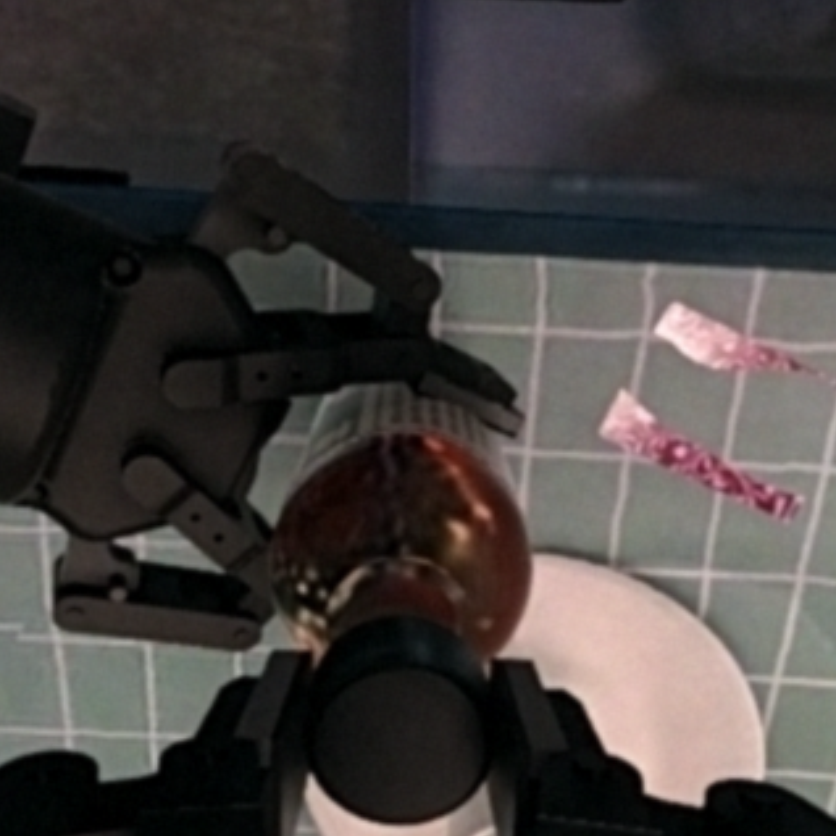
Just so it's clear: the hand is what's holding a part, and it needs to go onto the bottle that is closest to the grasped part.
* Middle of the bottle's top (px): [397, 661]
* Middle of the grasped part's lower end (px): [399, 696]
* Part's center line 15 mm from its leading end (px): [399, 743]
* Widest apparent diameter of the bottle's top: 129 px
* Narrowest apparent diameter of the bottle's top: 113 px
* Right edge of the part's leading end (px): [489, 699]
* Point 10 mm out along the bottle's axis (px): [397, 689]
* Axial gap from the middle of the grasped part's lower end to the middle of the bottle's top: 0.021 m
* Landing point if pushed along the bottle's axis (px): [401, 639]
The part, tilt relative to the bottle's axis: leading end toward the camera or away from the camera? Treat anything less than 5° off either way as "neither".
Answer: neither
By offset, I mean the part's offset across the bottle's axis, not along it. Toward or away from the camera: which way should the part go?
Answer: Away from the camera
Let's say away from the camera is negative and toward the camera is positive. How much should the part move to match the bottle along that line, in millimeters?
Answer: -5 mm
